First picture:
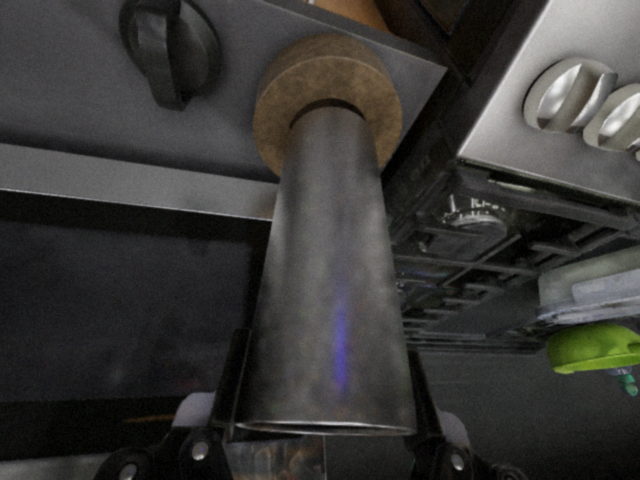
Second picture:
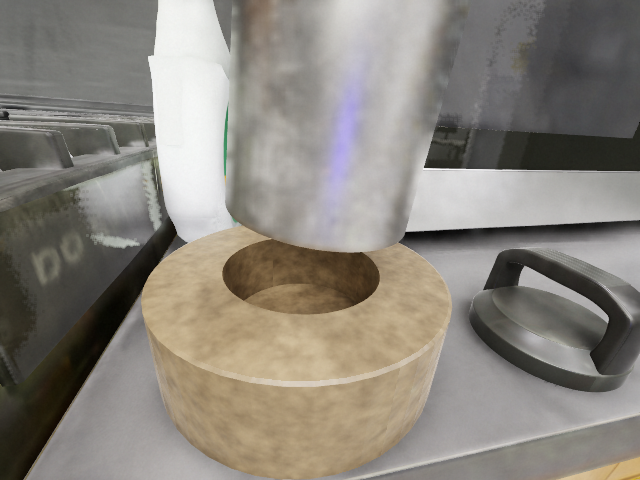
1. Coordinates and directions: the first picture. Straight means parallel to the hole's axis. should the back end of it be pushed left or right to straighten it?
right
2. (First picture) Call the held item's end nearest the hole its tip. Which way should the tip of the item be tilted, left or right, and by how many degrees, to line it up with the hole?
Left, 4.9 degrees
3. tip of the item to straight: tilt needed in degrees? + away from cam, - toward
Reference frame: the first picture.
-3.8°
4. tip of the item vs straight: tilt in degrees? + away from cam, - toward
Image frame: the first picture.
+3.8°
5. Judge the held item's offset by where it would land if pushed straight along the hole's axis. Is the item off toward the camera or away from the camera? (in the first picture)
toward the camera
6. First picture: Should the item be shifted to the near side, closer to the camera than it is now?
No
